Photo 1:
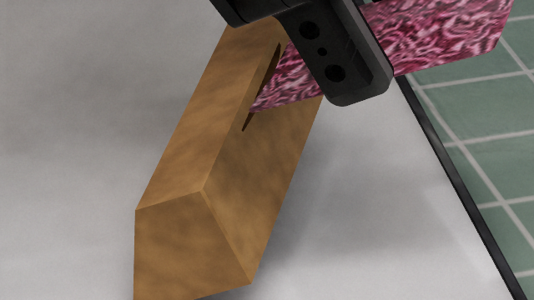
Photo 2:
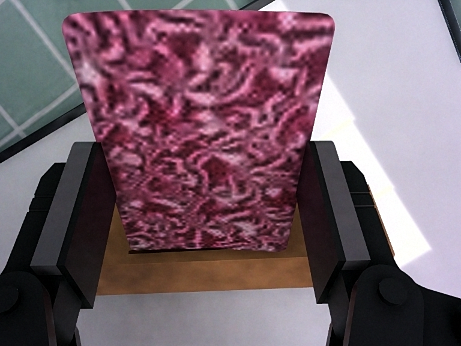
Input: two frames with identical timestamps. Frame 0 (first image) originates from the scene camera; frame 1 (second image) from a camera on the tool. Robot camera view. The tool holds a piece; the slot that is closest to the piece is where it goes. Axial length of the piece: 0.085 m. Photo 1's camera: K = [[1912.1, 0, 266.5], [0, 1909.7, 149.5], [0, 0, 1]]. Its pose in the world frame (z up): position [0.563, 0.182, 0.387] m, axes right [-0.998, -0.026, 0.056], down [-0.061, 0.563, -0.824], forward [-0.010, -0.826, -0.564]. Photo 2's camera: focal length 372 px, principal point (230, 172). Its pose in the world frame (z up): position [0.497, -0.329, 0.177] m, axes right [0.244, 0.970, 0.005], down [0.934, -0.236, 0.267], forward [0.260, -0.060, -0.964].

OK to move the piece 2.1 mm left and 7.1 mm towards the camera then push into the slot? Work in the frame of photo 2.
No. That move goes the wrong way. Swing the piece's tail end 4° left, pivoting on its leading end. Shift the piece 2.1 mm left and 7.1 mm away from the camera. Then push it straight in.
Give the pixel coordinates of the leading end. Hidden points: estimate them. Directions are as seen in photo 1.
(272, 71)
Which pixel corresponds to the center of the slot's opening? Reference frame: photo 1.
(263, 89)
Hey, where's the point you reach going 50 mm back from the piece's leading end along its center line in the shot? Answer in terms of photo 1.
(408, 33)
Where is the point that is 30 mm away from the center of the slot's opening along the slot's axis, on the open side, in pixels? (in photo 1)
(344, 63)
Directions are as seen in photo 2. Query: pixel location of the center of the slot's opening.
(202, 245)
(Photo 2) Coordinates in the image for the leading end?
(209, 249)
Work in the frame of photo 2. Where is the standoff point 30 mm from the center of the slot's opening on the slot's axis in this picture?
(193, 194)
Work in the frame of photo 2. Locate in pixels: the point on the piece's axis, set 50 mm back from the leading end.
(205, 144)
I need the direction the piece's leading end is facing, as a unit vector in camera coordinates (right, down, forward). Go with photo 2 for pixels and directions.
[-0.02, 0.71, 0.71]
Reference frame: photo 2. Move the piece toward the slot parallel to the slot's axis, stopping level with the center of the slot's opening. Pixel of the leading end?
(210, 260)
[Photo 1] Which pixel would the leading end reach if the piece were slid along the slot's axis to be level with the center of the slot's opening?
(252, 78)
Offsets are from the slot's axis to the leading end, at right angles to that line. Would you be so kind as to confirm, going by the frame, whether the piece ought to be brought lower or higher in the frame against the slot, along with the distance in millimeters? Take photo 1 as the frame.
Lower, 4.7 mm
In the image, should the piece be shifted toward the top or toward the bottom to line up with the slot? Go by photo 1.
Toward the bottom
